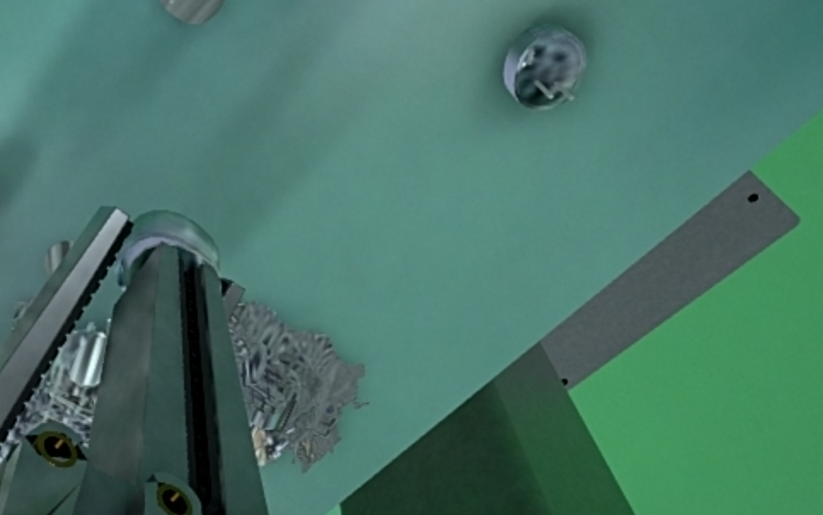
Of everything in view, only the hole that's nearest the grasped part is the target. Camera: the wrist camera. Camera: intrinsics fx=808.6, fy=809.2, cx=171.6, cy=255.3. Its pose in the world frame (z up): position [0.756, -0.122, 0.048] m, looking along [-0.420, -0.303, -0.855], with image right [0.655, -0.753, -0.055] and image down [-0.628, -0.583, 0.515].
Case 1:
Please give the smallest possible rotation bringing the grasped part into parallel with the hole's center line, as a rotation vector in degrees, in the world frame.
[-2, -4, 0]
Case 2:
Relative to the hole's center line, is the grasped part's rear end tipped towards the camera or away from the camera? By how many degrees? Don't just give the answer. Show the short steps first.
Leading end at (174,281)
10 mm back along its center line: (175,303)
If it were straight, that would be at (172,303)
The difference has a component of 1.0 px towards the camera
At about 3.45 px/mm, that's 1.0 / 3.45 = 0.3 mm
Its rear end leans asin(0.3 / 10) = 2° that way, so its leading end points away from the camera
Answer: Towards, 2°
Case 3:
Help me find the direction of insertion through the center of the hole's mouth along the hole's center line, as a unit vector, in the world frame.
[0.00, 0.00, -1.00]
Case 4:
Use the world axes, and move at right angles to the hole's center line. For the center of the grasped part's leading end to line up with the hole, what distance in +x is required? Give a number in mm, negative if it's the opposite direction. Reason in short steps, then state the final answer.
Move right ≈ -2.1 mm, along [0.59, -0.81, 0.00]
Move away from the camera ≈ 0.1 mm, along [-0.81, -0.59, 0.00]
x: -2.1 × 0.59 + 0.1 × -0.81 = -1.3 mm
Answer: -1.3
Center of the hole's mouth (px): (166,277)
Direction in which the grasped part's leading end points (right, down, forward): [-0.02, -0.50, 0.87]
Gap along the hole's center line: 1.7 mm
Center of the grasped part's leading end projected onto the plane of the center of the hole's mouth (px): (174,277)
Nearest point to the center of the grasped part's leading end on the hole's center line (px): (165,280)
